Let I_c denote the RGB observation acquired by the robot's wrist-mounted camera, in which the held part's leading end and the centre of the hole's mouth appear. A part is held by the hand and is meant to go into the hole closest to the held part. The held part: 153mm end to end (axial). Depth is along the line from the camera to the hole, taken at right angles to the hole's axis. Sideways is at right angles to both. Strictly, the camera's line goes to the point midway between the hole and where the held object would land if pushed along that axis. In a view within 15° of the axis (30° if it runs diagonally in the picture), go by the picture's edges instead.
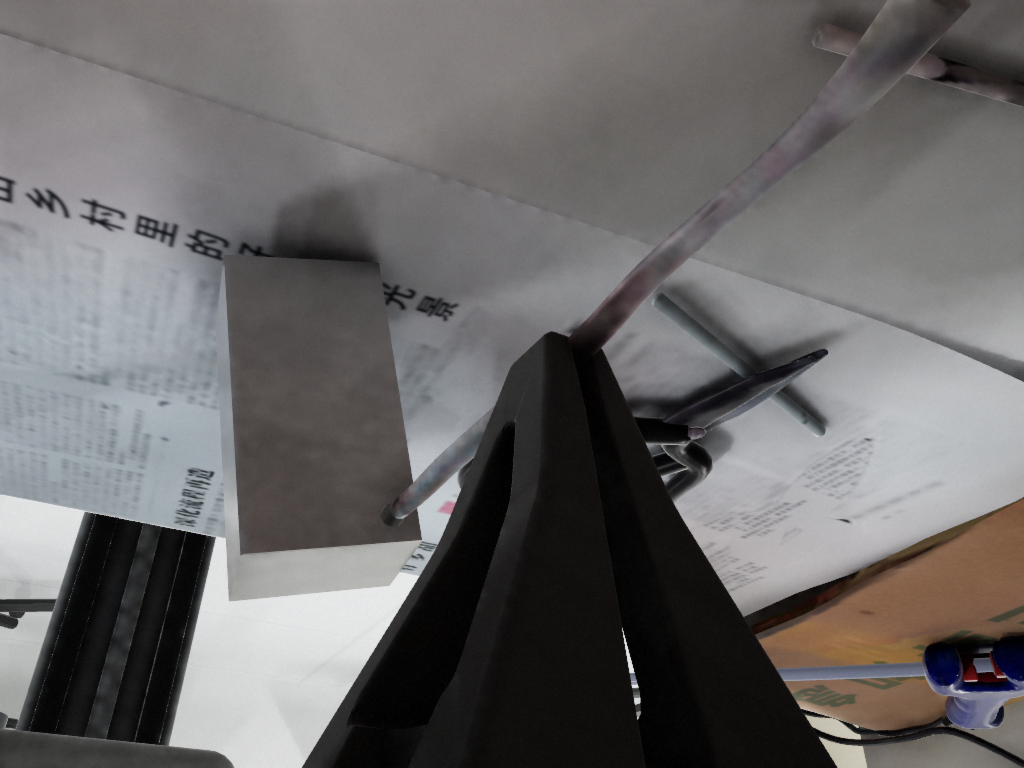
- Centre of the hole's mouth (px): (392, 515)
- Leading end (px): (399, 509)
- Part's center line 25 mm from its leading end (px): (439, 471)
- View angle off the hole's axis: 25°
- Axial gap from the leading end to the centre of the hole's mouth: 6.0 mm
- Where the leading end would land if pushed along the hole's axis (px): (393, 518)
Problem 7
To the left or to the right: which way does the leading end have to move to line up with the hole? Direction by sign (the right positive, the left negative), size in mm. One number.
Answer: -0.6
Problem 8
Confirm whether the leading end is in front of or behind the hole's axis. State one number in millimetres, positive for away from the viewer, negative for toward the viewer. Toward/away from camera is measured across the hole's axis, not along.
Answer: -0.8
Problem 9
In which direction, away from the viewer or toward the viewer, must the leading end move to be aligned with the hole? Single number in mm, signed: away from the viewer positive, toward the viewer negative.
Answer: 0.8
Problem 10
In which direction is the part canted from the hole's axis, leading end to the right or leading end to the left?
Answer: Left
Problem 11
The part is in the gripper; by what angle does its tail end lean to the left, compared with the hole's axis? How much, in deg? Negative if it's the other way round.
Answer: -7
